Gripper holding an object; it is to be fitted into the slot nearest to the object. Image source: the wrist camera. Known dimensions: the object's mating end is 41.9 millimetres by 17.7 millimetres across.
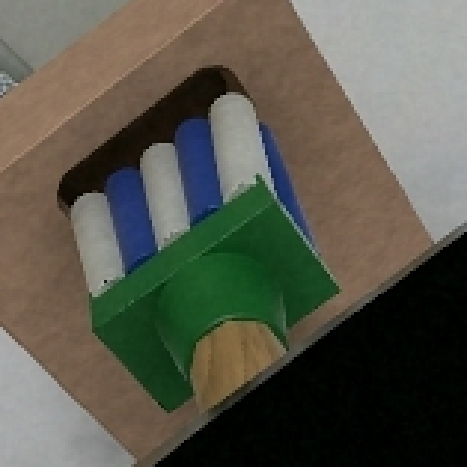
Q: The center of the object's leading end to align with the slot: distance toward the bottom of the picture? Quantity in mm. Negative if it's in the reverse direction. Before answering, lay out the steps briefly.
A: Leading end at (172, 175), slot at (159, 154)
Gap along the axis ≈ 5.4 mm
Pushed straight in, it lands at (163, 165)
Its miss has a component of 11.4 px toward the bottom of the picture
Scale that way ≈ 4.57 px/mm
Offset = 11.4 / 4.57 = 2.5 mm
Answer: -2.5
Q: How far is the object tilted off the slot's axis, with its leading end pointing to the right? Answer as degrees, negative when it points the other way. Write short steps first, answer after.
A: Leading end at (172, 175)
50 mm back along its center line: (215, 299)
If it were straight, that would be at (280, 301)
The difference has a component of 63.0 px to the left
At about 6.26 px/mm, that's 63.0 / 6.26 = 10.1 mm
Its back end leans asin(10.1 / 50) = 12° that way, so its leading end points to the right
Answer: 12
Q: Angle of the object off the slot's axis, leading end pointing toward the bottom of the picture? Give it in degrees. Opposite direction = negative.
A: 2
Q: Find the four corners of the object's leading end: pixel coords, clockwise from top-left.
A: (61, 208), (236, 83), (280, 143), (110, 265)
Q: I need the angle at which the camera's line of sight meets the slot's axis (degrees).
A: 29 deg
